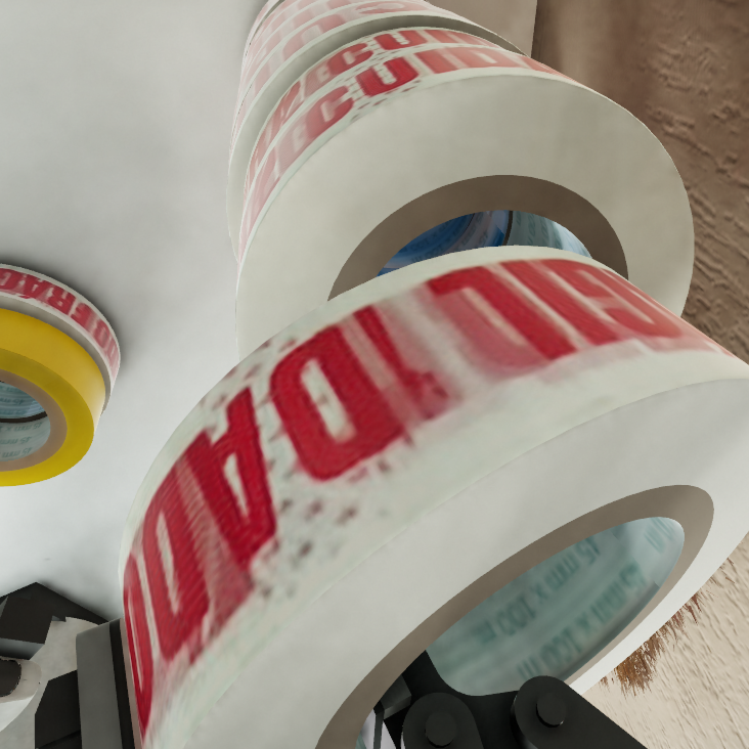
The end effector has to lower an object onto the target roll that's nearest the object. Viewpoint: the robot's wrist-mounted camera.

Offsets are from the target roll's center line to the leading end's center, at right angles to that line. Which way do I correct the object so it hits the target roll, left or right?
right
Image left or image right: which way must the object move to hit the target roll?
Image right
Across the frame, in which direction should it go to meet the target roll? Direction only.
right
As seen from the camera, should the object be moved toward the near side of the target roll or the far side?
near
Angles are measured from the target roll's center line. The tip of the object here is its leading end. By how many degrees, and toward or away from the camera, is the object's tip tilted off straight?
7 degrees, toward the camera.
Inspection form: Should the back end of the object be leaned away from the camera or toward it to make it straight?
The back end should be leaned 7° toward the camera.
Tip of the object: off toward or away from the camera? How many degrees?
Toward, 7°
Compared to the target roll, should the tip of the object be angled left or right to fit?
Right.
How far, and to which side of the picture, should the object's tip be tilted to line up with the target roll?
13° to the right
